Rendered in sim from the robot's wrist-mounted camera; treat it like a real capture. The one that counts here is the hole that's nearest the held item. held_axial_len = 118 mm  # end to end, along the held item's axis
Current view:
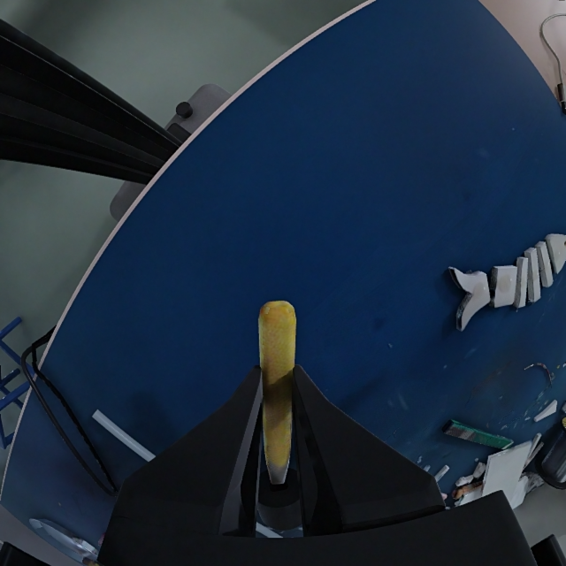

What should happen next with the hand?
Tilt the held item's tail end 6 deg left and 10 deg farther from the camera, pivoting on its leading end. Shift the held item 0.5 mm farther from the camera. Then slide it straight in.
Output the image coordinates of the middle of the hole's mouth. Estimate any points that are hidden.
x=278, y=486
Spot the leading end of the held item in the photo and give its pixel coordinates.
x=277, y=481
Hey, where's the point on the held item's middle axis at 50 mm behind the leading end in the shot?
x=277, y=432
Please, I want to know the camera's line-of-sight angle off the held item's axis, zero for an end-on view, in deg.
29 deg
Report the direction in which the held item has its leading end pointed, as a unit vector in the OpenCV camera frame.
[-0.01, 0.93, 0.37]
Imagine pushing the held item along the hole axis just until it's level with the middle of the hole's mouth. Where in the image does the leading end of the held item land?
x=279, y=486
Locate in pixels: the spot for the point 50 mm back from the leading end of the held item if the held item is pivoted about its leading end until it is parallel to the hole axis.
x=264, y=422
